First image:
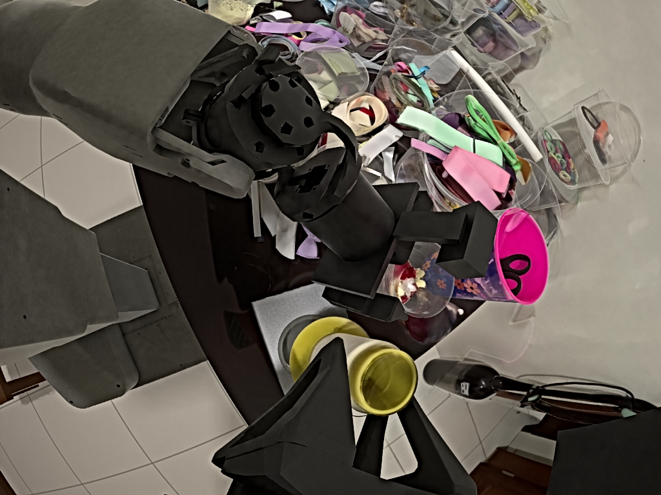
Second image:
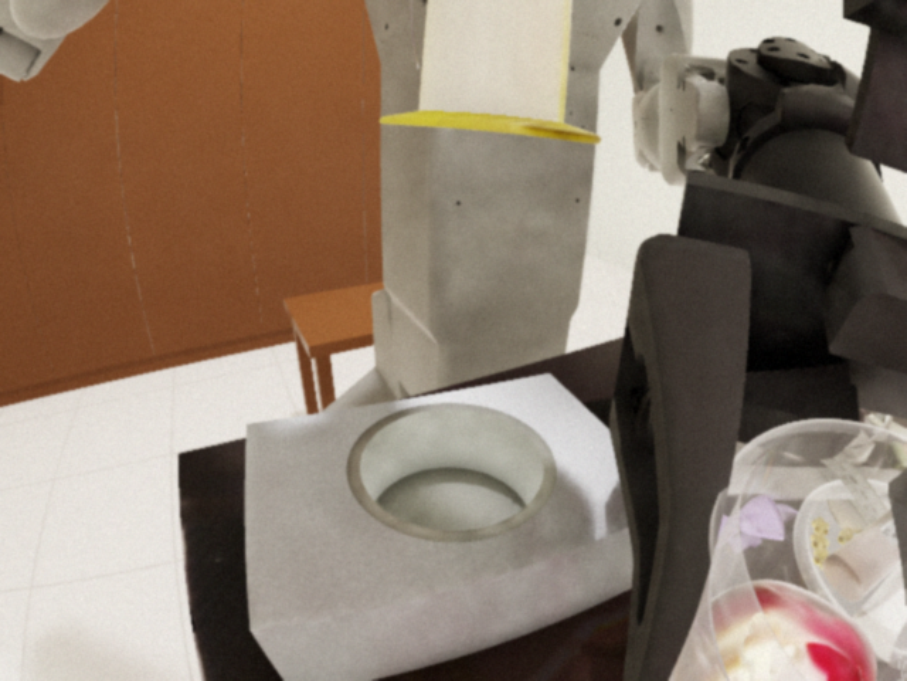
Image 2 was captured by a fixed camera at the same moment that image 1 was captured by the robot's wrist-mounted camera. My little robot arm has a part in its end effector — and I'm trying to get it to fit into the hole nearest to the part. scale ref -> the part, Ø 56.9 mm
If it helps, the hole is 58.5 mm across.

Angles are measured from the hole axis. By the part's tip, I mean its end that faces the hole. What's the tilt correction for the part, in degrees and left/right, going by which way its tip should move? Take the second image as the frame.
3° right

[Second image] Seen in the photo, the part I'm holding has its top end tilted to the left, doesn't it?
No

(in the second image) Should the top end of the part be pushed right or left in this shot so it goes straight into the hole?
Left.

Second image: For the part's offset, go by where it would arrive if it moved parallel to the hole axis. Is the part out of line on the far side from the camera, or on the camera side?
On the far side from the camera, 11.2 mm.

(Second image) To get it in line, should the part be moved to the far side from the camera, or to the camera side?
To the camera side, 11.2 mm.

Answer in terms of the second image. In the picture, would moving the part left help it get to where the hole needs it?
Yes

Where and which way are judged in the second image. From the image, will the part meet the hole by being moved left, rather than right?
Yes

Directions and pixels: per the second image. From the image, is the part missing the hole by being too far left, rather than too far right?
No
